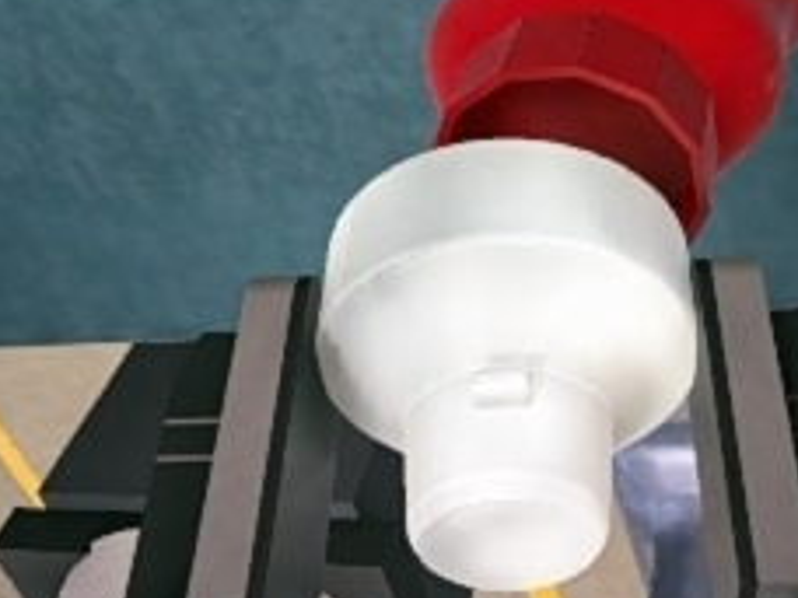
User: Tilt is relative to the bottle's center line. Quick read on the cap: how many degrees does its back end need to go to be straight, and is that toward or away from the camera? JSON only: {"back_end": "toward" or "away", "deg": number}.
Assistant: {"back_end": "toward", "deg": 4.4}

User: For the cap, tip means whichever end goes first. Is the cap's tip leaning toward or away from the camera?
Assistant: It's leaning toward the camera.

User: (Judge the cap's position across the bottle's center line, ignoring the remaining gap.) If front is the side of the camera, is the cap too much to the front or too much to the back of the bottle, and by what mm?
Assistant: Too much to the back, 2 mm.

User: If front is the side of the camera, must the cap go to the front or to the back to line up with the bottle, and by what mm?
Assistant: To the front, 2 mm.

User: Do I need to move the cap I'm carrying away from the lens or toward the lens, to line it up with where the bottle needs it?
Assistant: I need to move it toward the lens.

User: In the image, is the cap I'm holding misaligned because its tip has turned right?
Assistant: No

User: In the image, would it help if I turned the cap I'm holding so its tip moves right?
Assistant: Yes

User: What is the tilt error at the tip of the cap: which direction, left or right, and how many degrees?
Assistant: Left, 13.5°

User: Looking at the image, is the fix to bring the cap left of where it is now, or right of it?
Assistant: The fix is to bring it right.

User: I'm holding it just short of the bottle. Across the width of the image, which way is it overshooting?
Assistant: To the left.
